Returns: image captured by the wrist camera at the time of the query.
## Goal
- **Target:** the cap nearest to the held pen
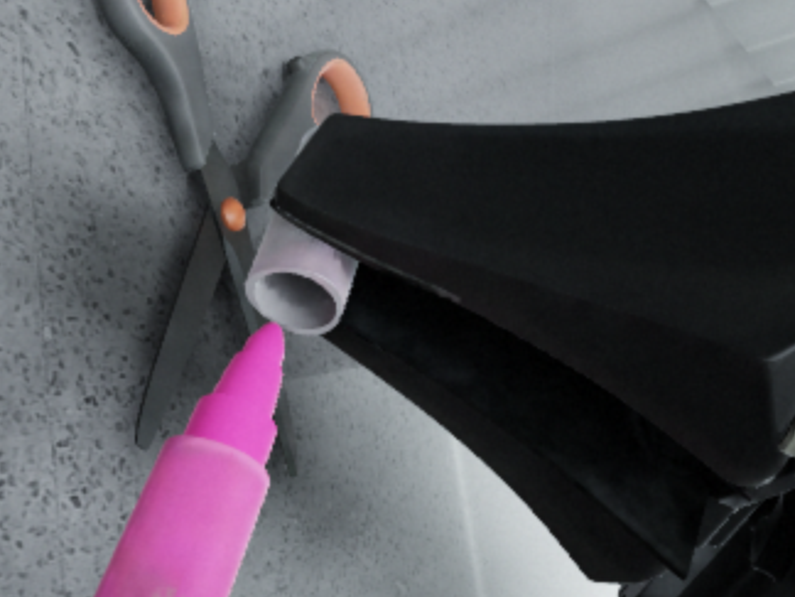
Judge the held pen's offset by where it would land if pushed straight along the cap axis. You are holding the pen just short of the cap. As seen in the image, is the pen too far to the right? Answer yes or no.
No
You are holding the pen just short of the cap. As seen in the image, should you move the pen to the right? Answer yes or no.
Yes
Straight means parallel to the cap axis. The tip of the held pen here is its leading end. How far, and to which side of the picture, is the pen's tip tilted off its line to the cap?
2° to the right
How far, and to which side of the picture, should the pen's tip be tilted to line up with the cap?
2° to the left
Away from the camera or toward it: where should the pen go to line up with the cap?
Toward it
